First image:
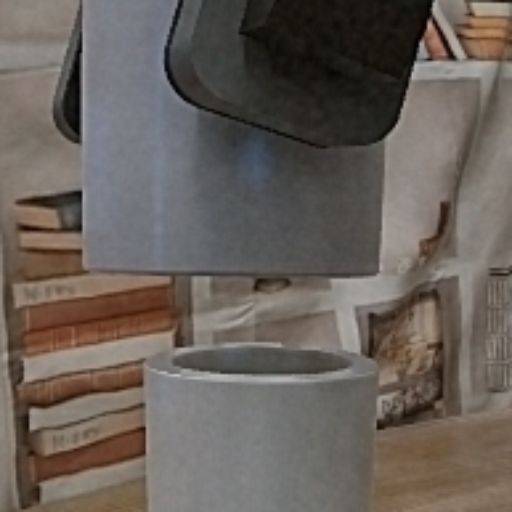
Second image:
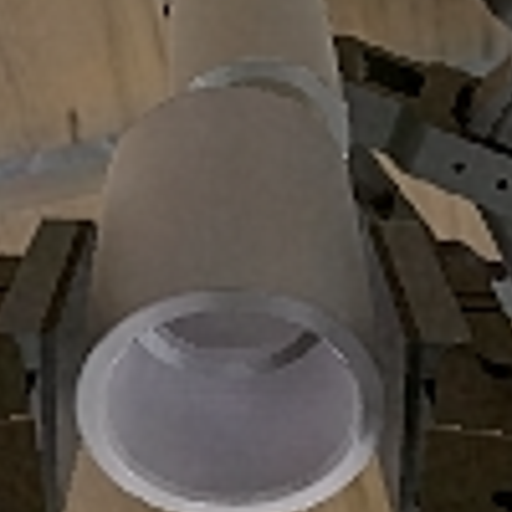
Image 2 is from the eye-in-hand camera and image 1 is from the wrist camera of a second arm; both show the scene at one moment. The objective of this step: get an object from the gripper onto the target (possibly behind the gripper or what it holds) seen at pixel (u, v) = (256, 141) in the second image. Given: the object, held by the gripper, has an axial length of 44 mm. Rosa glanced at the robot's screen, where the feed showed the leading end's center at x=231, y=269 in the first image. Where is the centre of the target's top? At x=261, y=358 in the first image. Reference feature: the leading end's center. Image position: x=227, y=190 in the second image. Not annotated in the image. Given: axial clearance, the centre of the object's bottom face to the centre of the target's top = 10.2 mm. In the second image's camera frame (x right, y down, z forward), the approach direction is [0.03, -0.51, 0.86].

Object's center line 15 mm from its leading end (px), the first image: x=233, y=143
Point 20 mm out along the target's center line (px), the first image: x=261, y=186
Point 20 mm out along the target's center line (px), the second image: x=262, y=223
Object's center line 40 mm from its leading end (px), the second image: x=229, y=389
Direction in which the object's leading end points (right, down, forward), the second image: [0.05, -0.49, 0.87]
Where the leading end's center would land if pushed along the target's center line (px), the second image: x=226, y=150
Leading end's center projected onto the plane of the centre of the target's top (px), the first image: x=231, y=353

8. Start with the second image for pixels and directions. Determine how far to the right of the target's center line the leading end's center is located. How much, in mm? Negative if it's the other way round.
-4.5

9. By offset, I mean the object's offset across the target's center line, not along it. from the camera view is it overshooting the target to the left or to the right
to the left

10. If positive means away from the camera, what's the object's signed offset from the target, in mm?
+1.4 mm

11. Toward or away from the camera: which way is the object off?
Away from the camera

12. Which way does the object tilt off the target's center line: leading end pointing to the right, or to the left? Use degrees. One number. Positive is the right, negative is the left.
1

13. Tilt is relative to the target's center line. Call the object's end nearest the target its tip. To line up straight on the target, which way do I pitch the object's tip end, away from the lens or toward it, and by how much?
Toward the lens, 2°

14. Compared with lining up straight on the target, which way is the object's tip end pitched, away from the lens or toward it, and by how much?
Away from the lens, 2°

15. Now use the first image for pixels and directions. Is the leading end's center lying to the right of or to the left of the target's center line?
Left
